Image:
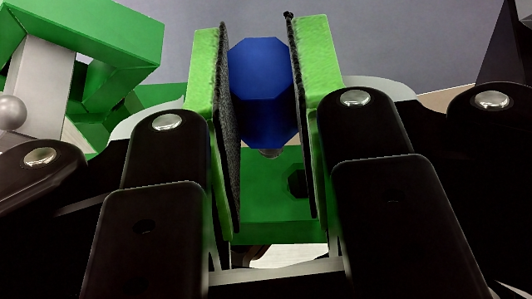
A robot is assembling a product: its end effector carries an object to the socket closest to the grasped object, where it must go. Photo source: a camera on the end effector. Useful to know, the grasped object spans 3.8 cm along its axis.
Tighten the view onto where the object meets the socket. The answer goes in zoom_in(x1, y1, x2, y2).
zoom_in(190, 80, 370, 260)
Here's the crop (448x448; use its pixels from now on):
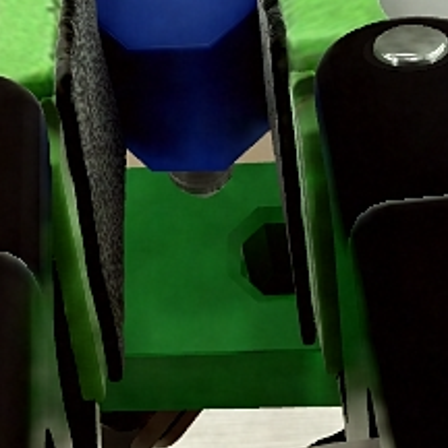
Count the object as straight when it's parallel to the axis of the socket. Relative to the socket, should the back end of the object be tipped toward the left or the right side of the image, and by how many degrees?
Toward the left side, 3.1 degrees
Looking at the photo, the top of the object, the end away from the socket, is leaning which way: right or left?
right
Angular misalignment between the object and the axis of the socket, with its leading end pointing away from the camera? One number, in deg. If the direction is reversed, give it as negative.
-1.1
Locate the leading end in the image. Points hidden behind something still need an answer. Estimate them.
(203, 182)
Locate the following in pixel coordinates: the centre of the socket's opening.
(279, 253)
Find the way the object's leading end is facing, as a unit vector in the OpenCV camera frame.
[0.08, 0.47, 0.88]
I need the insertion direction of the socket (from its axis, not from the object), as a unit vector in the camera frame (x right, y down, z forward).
[0.13, 0.44, 0.89]
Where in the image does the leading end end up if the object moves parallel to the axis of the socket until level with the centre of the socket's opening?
(224, 260)
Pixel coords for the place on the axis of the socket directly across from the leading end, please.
(264, 174)
